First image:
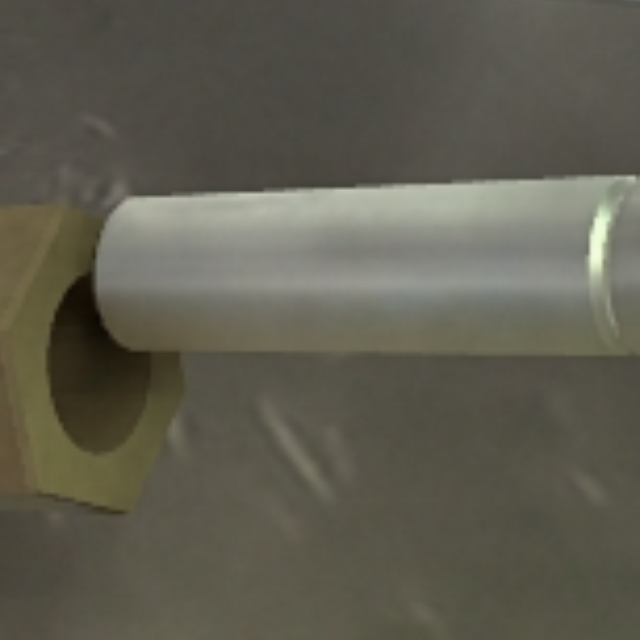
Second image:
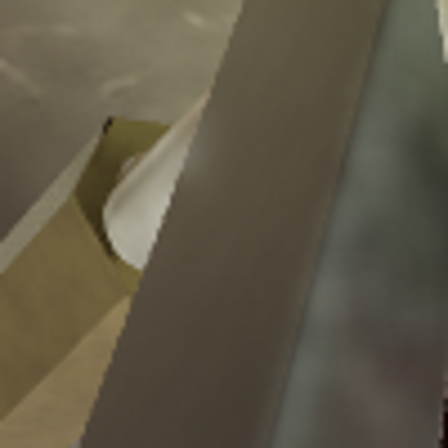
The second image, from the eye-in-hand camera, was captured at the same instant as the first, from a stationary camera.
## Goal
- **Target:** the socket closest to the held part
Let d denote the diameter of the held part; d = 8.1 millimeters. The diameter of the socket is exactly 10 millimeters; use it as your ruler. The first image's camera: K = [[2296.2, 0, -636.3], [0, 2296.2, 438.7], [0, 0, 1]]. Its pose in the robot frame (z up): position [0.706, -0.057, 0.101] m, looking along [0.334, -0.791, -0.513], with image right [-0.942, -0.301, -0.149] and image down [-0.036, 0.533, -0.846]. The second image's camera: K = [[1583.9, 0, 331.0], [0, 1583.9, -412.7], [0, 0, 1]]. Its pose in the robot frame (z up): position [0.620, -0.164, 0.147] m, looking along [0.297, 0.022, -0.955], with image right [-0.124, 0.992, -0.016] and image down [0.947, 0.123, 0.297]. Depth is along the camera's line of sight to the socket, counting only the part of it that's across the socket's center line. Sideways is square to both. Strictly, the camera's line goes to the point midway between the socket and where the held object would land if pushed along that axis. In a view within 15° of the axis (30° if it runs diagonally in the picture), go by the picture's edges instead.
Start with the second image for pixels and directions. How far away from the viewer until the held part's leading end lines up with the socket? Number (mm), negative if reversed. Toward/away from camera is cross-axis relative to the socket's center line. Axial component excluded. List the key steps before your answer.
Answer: The second image: leading end at (144, 229), socket at (167, 205)
The first image: leading end at (124, 274), socket at (100, 362)
Let g be the gap along the axis, d the offset away from the second image's camera, and s the offset to the right in the second image
s ≈ 0.0 mm
In the second image it looks -2.6 mm out along the axis: 0.63 g + 0.78 d = -2.6
In the first image it looks 1.2 mm out along the axis: 0.85 g + 0.03 d - 0.53 s = 1.2
Solving: g = 1.6 mm, d = -4.6 mm
So: 4.6

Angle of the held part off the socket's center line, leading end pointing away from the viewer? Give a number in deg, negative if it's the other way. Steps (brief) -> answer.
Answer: If it were straight, the held part would be seen about 38° from end-on
It's seen about 39° from end-on
Its back end leans 39 - 38 = 1° away from the viewer, so its leading end points toward the viewer
So: -1
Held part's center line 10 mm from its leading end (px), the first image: (306, 271)
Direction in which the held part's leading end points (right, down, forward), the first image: [-0.65, -0.04, 0.76]
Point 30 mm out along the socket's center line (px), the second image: (354, 11)
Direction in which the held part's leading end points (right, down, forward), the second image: [-0.53, 0.69, 0.50]
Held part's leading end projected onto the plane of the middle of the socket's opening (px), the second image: (135, 239)
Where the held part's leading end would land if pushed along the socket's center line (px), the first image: (97, 275)

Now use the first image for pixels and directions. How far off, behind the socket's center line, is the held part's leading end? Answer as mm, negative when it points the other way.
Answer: -0.1
